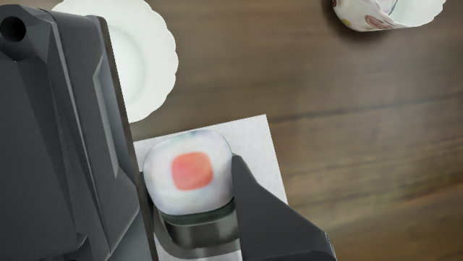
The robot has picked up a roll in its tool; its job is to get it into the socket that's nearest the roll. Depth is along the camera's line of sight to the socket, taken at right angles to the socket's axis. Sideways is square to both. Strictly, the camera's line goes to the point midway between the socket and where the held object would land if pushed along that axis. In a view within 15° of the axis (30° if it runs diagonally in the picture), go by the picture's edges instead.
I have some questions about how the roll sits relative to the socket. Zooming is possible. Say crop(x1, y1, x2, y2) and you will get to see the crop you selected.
crop(90, 91, 260, 261)
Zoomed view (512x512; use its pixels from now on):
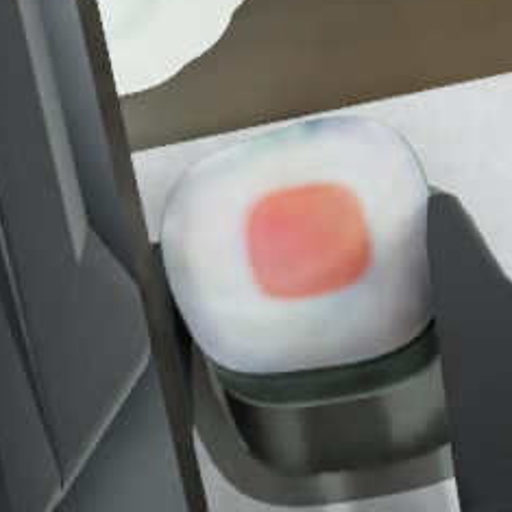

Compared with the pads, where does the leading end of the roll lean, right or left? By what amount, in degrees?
left, 3°

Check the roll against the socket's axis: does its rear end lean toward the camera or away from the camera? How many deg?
toward, 3°

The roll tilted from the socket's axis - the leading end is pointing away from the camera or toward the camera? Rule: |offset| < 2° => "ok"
away

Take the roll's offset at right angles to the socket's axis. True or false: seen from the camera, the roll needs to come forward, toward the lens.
True

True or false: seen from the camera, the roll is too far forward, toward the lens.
False

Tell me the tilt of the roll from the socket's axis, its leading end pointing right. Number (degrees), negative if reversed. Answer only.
-1

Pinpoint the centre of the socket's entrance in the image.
[349, 338]

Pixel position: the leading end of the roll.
[322, 281]

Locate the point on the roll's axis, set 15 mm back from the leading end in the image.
[304, 234]

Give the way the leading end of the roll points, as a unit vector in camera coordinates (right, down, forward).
[0.08, 0.47, 0.88]

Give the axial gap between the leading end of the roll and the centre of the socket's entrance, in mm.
17 mm

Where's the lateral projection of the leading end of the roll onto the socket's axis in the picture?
[328, 290]

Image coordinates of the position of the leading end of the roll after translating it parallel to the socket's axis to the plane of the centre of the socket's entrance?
[343, 330]
